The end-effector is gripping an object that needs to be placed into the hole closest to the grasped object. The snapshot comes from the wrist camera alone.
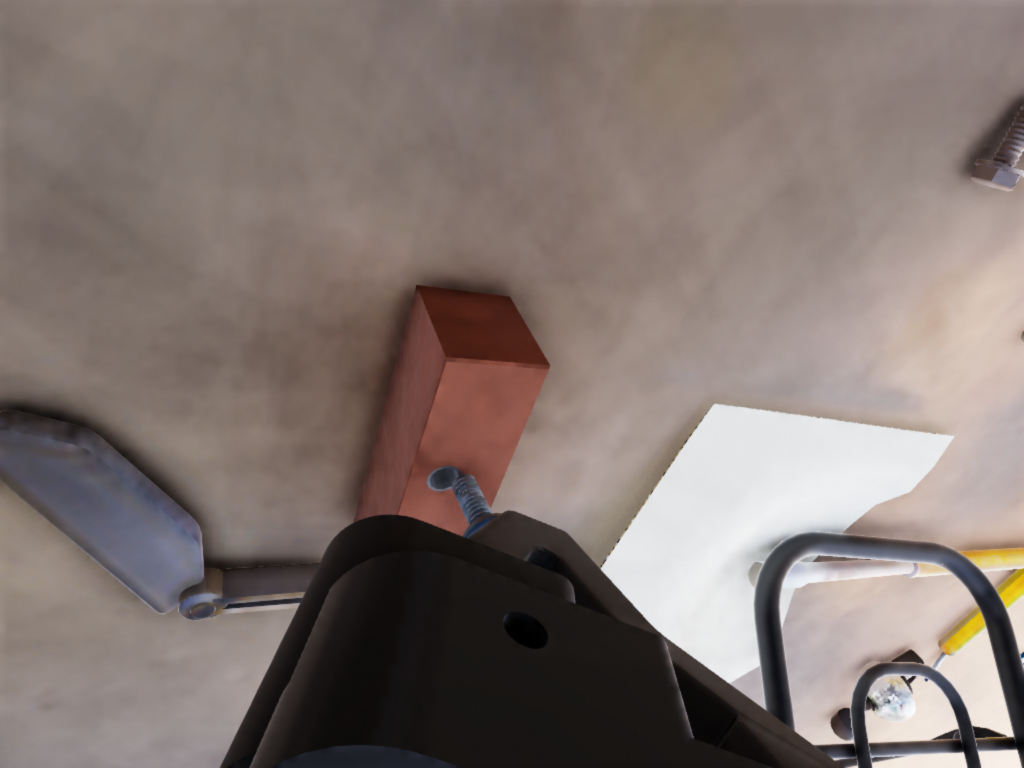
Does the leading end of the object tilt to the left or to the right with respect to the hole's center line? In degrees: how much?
4 degrees left
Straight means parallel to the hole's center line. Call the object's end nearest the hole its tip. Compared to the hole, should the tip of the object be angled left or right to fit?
Right.
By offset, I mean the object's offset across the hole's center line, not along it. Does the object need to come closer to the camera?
Yes.
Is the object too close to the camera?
No.
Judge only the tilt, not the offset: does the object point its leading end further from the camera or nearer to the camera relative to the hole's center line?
further
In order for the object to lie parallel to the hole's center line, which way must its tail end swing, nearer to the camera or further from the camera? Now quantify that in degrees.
6 degrees further
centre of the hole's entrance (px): (444, 478)
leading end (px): (463, 484)
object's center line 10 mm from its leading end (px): (477, 512)
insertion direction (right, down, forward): [-0.31, -0.61, 0.73]
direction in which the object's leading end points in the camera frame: [-0.36, -0.50, 0.79]
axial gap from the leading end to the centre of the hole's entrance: 2.1 mm
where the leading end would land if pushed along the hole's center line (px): (461, 477)
